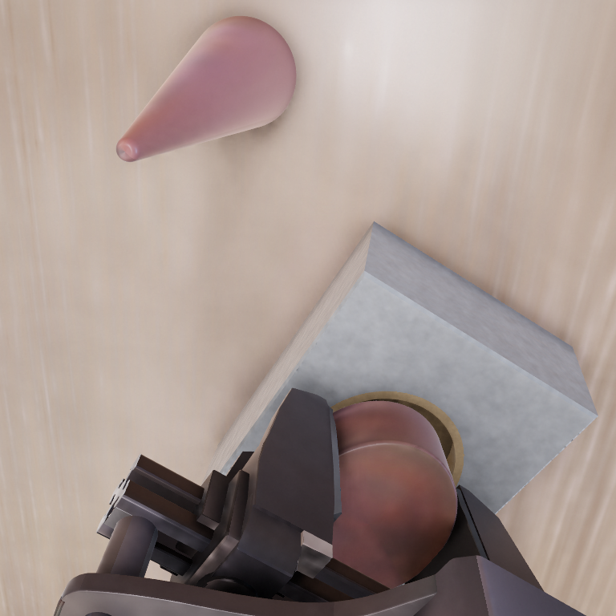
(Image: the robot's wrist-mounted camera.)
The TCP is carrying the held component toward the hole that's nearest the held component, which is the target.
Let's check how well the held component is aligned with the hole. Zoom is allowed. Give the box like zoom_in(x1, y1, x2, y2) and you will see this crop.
zoom_in(240, 290, 550, 600)
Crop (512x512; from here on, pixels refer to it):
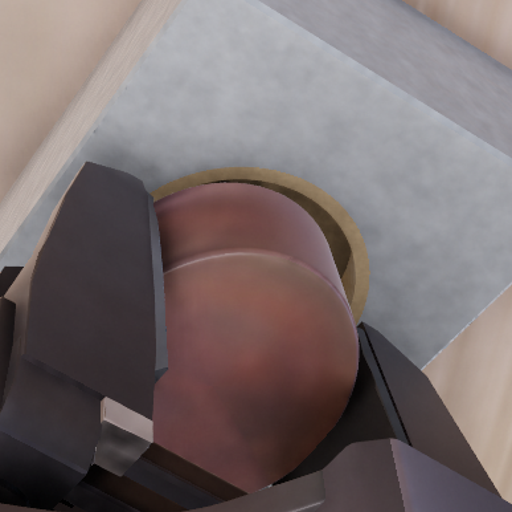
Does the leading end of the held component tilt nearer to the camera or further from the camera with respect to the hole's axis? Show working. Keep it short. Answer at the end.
Leading end at [201, 306]
10 mm back along its center line: [207, 350]
If it were straight, that would be at [195, 356]
The difference has a component of 6.3 px nearer to the camera
At about 5.87 px/mm, that's 6.3 / 5.87 = 1.1 mm
Its rear end leans asin(1.1 / 10) = 6° that way, so its leading end points further from the camera
Answer: further
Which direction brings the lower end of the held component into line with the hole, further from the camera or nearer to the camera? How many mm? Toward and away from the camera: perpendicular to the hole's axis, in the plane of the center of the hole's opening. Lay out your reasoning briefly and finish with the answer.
Leading end at [201, 306], hole at [224, 291]
Gap along the axis ≈ 11.6 mm
Pushed straight in, it lands at [208, 254]
Its miss has a component of 34.4 px nearer to the camera
Scale that way ≈ 5.39 px/mm
Offset = 34.4 / 5.39 = 6.4 mm
Answer: further, 6.4 mm
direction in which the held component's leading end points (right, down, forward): [-0.01, -0.36, 0.93]
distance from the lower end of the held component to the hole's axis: 7.1 mm
